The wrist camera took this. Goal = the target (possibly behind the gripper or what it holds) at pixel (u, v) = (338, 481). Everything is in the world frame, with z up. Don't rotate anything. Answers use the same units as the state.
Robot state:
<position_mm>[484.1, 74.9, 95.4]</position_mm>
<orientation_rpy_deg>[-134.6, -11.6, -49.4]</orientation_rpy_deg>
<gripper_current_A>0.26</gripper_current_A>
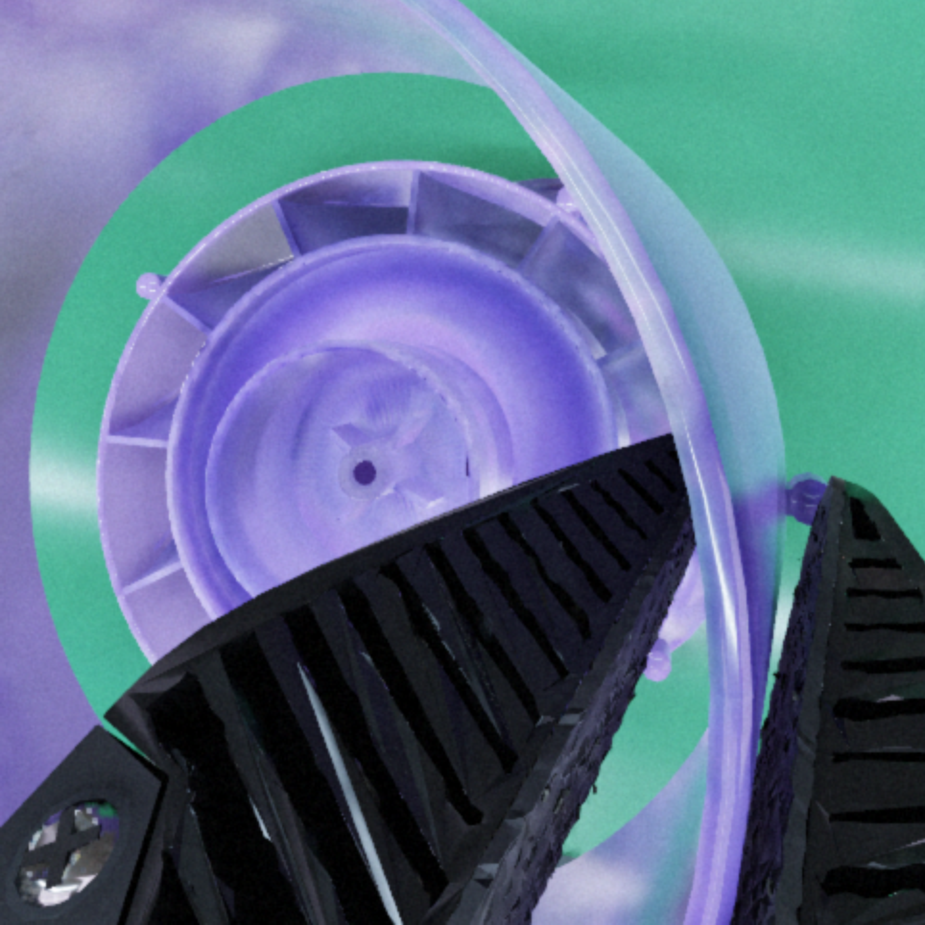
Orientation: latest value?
[-134.6, -11.6, -49.4]
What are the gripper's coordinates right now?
[484.1, 74.9, 95.4]
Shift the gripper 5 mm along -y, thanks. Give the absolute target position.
[484.1, 69.9, 95.4]
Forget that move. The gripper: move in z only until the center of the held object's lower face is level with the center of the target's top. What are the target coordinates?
[484.1, 74.9, 81.1]
